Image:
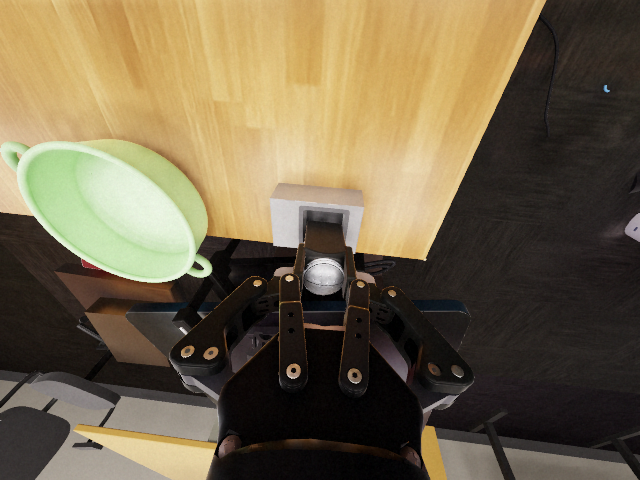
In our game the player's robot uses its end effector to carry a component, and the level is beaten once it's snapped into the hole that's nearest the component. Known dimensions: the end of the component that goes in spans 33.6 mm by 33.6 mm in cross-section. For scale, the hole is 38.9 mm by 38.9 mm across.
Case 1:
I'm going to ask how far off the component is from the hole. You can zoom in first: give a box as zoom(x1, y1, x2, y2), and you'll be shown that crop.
zoom(260, 210, 400, 350)
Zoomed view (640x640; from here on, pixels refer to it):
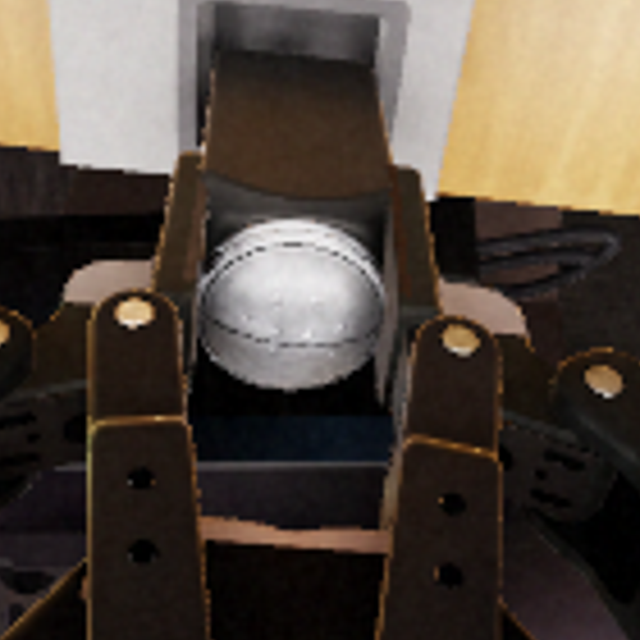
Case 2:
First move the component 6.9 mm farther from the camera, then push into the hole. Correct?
No. That move goes the wrong way. Tilt the component's tail end 4° left and 8° farther from the camera, pivoting on its leading end. Turn it 3° counterclockwise, as seen from its tail end. Shift the component 6.9 mm closer to the camera. Then push it straight in.
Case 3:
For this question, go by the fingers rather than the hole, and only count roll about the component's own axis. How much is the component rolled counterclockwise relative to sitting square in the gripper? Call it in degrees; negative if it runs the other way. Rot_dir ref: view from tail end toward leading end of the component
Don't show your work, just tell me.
-2
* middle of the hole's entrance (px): (286, 87)
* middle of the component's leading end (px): (286, 123)
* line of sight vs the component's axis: 28°
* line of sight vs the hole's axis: 34°
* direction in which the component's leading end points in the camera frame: [0.00, -0.49, 0.87]
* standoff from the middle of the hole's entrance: 3.5 mm
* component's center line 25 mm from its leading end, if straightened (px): (275, 198)
